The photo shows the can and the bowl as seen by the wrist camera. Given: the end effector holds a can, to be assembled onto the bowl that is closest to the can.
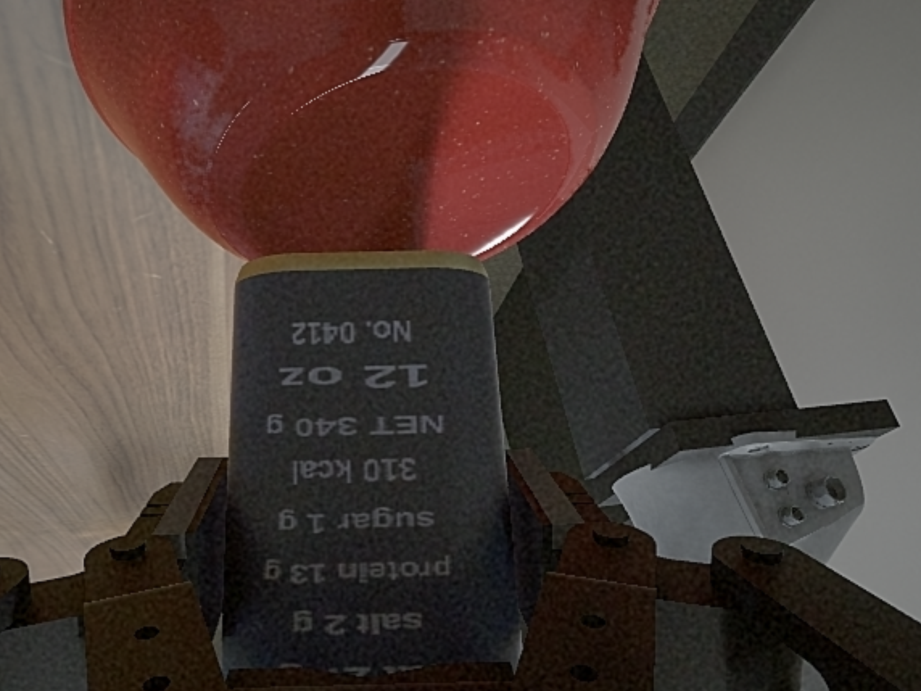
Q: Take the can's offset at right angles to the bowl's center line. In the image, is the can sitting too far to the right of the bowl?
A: No
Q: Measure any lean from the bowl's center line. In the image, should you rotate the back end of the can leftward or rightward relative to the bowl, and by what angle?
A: Rightward, 9°
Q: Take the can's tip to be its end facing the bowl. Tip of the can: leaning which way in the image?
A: Right
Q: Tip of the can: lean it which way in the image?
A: Left
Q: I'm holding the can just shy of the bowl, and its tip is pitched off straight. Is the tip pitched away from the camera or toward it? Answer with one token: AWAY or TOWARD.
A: TOWARD
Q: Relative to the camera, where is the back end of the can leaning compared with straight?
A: Away from the camera
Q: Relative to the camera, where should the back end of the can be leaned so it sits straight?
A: Toward the camera
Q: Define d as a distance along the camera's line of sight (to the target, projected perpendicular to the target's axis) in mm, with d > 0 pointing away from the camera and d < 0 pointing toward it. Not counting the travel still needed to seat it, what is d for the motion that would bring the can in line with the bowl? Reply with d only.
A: 2.3
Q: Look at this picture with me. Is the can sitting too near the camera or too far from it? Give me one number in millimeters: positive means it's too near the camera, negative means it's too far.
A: +2.3 mm
